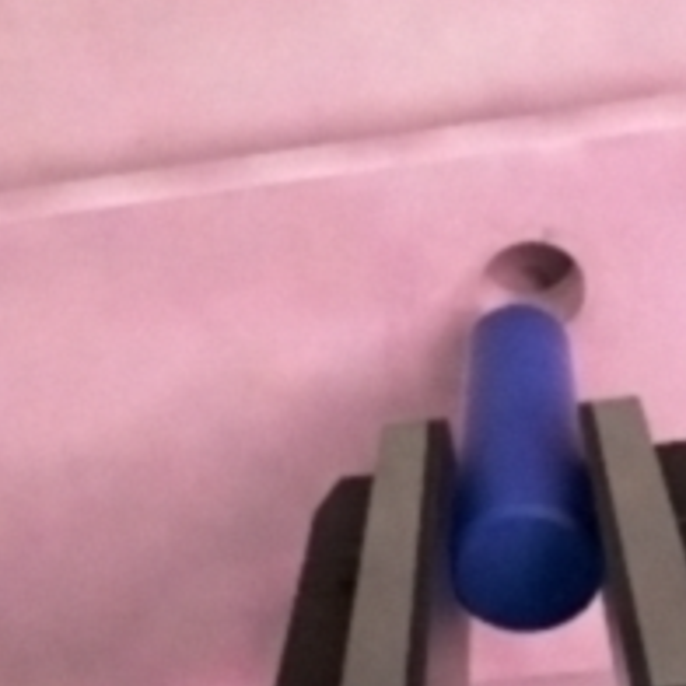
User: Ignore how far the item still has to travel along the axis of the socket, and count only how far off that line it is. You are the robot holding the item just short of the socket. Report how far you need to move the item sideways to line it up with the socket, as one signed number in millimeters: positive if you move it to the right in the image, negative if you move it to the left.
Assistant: +3 mm
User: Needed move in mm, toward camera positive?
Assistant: 6 mm
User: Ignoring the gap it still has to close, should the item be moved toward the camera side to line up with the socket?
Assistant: Yes
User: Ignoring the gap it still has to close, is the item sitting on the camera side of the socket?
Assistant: No
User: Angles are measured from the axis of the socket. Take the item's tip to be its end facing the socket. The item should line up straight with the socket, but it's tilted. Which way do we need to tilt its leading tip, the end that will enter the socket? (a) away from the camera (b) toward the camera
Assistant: b
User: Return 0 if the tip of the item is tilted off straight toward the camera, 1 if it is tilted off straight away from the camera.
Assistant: 1
